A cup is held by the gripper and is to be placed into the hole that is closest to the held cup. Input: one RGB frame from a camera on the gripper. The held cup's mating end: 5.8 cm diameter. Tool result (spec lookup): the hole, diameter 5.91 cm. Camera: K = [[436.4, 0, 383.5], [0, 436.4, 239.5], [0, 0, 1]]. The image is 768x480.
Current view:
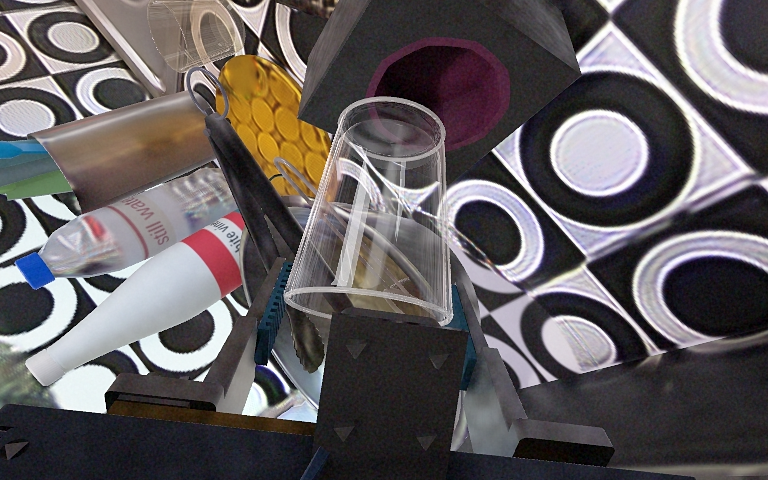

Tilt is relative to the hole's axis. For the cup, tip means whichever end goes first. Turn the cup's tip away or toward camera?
away
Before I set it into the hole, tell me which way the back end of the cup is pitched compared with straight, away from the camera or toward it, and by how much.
Away from the camera by 12°
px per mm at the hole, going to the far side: 1.7
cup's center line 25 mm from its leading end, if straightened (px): (390, 170)
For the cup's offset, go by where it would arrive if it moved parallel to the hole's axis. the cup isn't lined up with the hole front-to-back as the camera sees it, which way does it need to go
forward, toward the camera
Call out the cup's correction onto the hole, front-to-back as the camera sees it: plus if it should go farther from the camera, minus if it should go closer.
-11 mm
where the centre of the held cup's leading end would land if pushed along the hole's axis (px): (391, 121)
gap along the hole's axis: 7 mm
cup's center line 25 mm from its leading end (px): (385, 176)
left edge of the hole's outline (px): (373, 104)
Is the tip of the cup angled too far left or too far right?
Too far right
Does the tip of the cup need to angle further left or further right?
Further left
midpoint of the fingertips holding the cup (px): (368, 287)
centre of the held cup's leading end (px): (391, 130)
